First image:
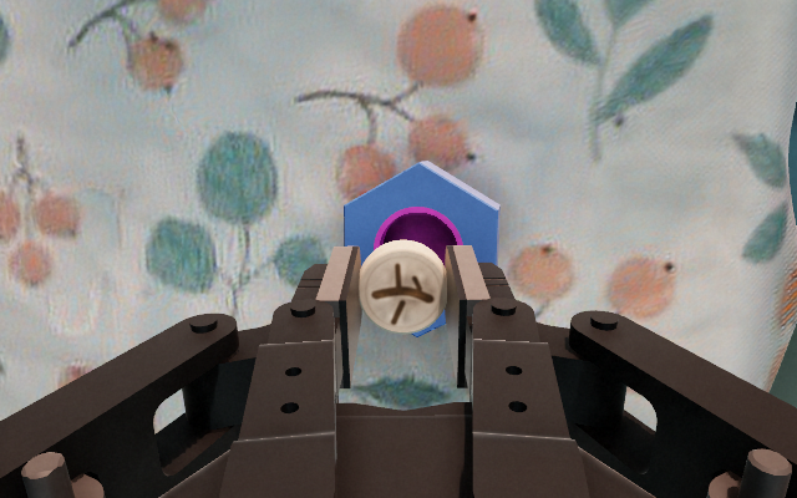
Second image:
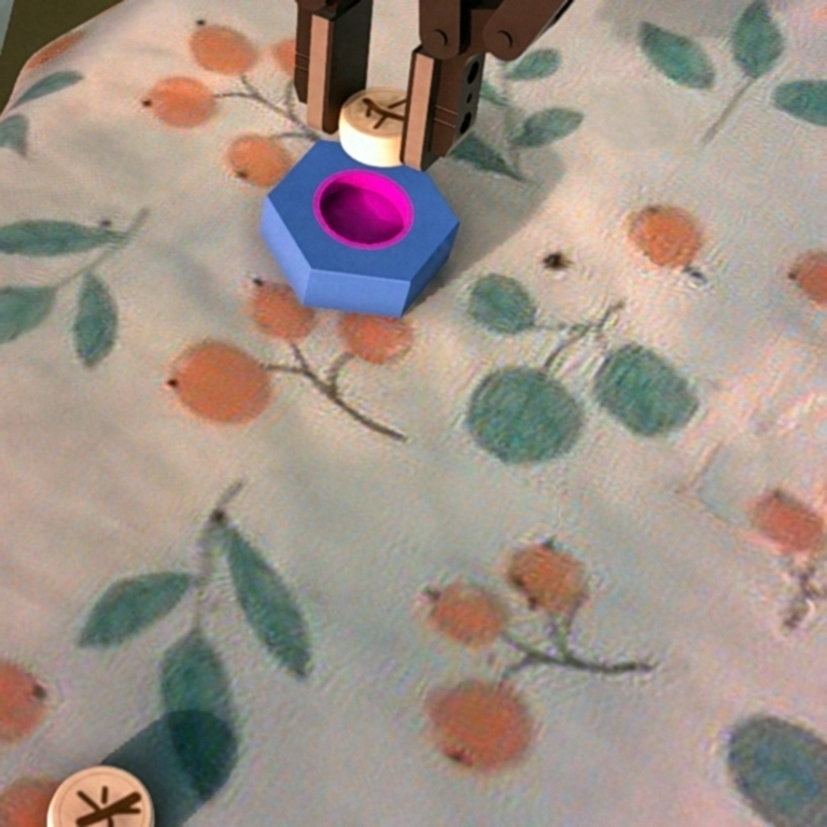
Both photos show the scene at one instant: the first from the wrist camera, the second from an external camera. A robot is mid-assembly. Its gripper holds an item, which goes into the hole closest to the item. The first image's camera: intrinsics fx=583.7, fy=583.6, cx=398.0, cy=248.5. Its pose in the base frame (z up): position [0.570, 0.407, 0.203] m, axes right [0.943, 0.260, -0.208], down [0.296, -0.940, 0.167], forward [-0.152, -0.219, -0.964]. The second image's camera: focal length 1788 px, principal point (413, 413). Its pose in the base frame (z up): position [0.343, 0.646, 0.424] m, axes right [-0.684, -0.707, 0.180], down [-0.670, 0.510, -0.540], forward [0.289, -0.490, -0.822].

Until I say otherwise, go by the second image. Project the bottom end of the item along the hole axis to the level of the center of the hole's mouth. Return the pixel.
(368, 200)
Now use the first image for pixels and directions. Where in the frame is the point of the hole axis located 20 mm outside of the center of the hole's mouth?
(405, 264)
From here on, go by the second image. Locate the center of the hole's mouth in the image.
(363, 208)
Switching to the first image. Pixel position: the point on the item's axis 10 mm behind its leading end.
(403, 292)
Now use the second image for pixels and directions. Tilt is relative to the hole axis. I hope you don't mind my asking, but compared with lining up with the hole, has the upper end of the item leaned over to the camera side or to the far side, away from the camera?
Far side
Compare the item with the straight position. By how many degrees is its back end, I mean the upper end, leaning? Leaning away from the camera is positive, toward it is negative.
+9°
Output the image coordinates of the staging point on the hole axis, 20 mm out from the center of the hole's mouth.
(374, 164)
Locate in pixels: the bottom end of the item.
(383, 140)
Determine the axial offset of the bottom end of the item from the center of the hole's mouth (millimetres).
27
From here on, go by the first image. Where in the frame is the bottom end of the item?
(403, 281)
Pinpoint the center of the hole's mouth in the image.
(417, 252)
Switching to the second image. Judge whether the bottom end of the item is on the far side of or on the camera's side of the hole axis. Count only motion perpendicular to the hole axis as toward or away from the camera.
Far side
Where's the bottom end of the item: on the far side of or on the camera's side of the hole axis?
Far side
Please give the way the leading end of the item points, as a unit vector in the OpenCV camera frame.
[-0.05, 0.68, 0.73]
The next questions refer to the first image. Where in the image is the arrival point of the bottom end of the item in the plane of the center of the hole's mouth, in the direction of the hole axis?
(419, 263)
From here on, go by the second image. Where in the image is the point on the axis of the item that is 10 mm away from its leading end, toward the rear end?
(384, 112)
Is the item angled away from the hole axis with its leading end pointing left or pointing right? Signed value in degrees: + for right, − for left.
+9
